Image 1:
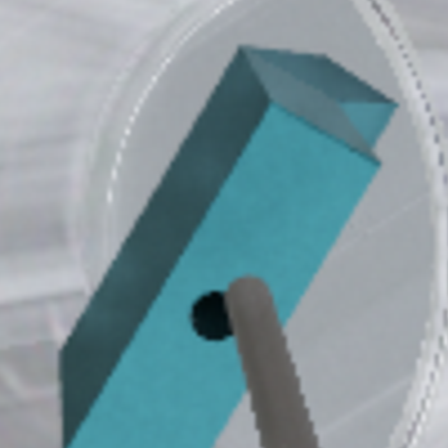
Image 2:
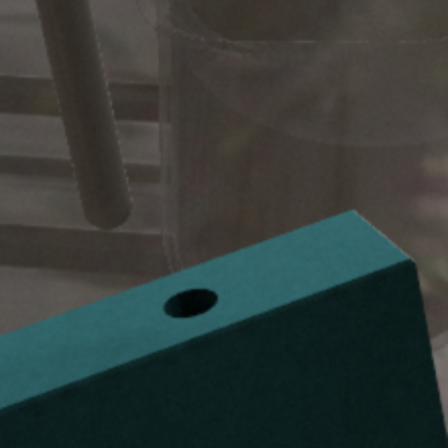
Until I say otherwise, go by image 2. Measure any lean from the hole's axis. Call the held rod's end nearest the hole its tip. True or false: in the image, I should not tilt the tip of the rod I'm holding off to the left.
True
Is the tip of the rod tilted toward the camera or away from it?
toward
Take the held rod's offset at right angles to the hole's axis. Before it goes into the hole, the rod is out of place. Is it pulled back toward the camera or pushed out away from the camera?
Pulled back
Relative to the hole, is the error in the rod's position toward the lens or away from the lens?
Toward the lens
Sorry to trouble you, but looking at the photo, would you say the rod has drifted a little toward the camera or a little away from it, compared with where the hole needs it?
toward
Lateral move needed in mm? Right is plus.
6.2 mm
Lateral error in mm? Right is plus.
-6.2 mm
